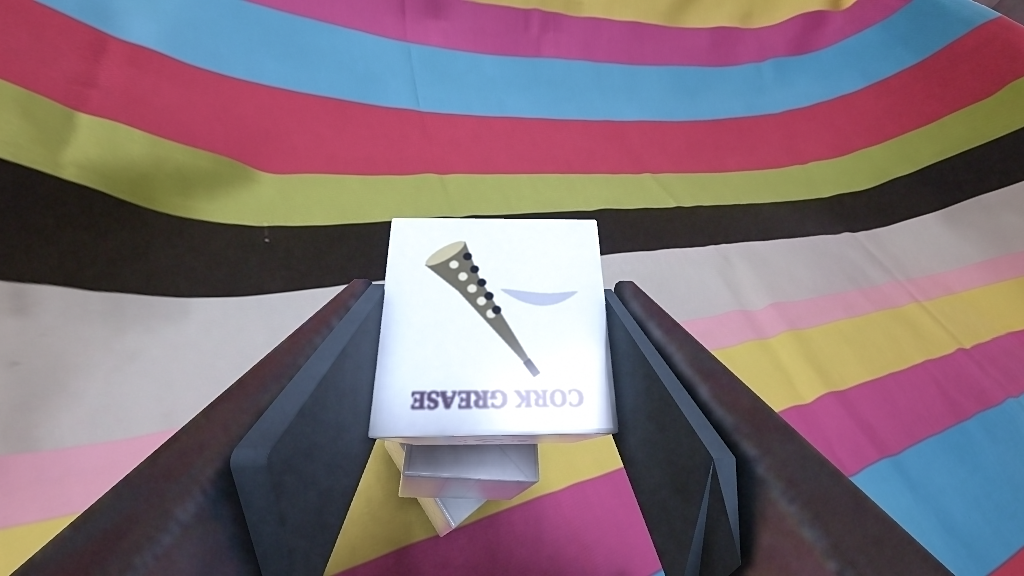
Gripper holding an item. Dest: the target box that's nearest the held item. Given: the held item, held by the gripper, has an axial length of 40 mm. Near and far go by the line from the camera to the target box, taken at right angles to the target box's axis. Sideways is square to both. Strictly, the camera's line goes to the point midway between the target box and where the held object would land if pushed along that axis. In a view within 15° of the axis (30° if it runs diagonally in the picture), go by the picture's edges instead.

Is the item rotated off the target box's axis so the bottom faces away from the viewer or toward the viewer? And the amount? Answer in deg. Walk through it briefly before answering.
Bottom at (494, 364)
30 mm back along its center line: (494, 329)
If it were straight, that would be at (528, 301)
The difference has a component of 36.0 px toward the viewer
At about 4.07 px/mm, that's 36.0 / 4.07 = 8.8 mm
Its top leans asin(8.8 / 30) = 17° that way, so its bottom points away from the viewer
So: Away, 17°

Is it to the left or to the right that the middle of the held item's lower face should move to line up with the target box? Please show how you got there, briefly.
Bottom at (494, 364), target box at (476, 402)
Gap along the axis ≈ 27.7 mm
Pushed straight on, it lands at (474, 401)
Its miss has a component of 2.0 px to the left
Scale that way ≈ 3.17 px/mm
Offset = 2.0 / 3.17 = 0.6 mm
So: Right

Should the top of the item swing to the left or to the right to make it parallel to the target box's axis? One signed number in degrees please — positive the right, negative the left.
6

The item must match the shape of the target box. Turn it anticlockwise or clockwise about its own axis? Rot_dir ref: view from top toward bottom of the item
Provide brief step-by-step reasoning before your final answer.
Across its bottom, its midline runs from (419, 364) to (569, 363)
Matched to the target box, that would run from (419, 361) to (569, 366)
So it's rolled about 2° anticlockwise
So: Clockwise

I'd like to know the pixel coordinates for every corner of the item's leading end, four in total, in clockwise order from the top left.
(424, 294), (564, 294), (575, 443), (413, 445)

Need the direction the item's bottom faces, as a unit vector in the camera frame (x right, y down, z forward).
[-0.04, 0.40, 0.92]

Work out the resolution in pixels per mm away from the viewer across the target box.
3.0

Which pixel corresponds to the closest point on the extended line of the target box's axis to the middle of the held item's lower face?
(497, 364)

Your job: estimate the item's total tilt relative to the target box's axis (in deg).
18°
